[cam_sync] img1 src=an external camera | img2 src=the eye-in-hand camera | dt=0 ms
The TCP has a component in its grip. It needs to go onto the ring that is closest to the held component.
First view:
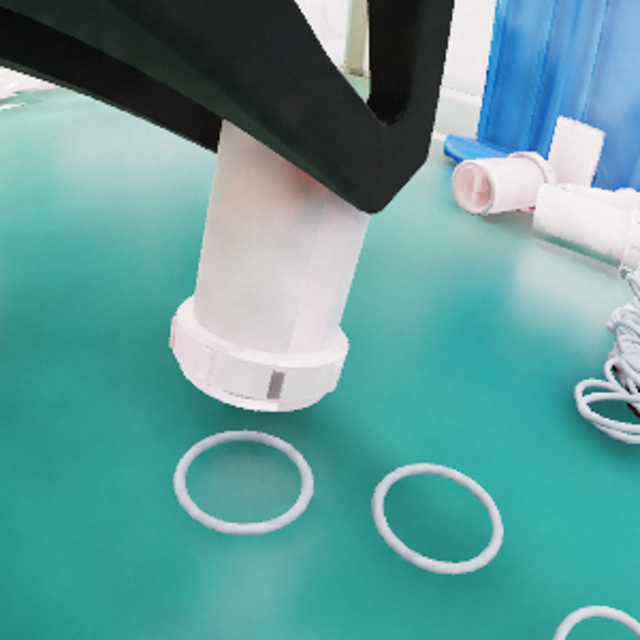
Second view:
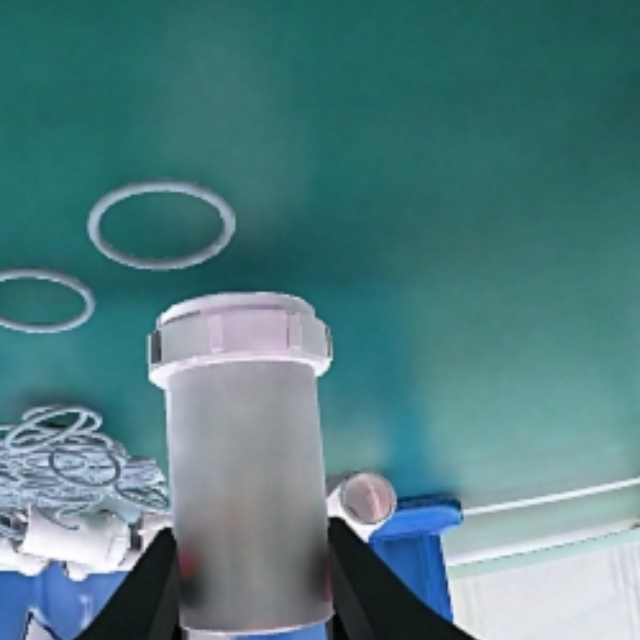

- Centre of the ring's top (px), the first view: (244, 475)
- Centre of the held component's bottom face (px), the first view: (253, 372)
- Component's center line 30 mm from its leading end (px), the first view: (288, 211)
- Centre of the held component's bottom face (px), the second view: (235, 316)
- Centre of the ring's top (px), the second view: (161, 231)
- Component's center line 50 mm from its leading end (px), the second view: (256, 619)
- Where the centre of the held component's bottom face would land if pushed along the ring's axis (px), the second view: (230, 263)
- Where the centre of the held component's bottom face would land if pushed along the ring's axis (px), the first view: (251, 417)

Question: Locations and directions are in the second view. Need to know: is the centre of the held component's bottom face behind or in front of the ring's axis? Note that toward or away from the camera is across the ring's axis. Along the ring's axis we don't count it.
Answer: Behind

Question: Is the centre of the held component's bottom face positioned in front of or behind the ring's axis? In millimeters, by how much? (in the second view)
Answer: Behind, 10.7 mm

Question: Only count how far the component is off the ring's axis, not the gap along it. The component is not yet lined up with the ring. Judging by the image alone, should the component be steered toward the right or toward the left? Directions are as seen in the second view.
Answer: Toward the left

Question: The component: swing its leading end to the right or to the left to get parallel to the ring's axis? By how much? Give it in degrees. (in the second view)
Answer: 0°

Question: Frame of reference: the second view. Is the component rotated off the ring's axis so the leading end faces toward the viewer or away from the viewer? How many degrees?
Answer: Toward, 11°

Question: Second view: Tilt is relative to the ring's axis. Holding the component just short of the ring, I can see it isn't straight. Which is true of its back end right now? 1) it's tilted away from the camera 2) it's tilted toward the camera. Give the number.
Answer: 1
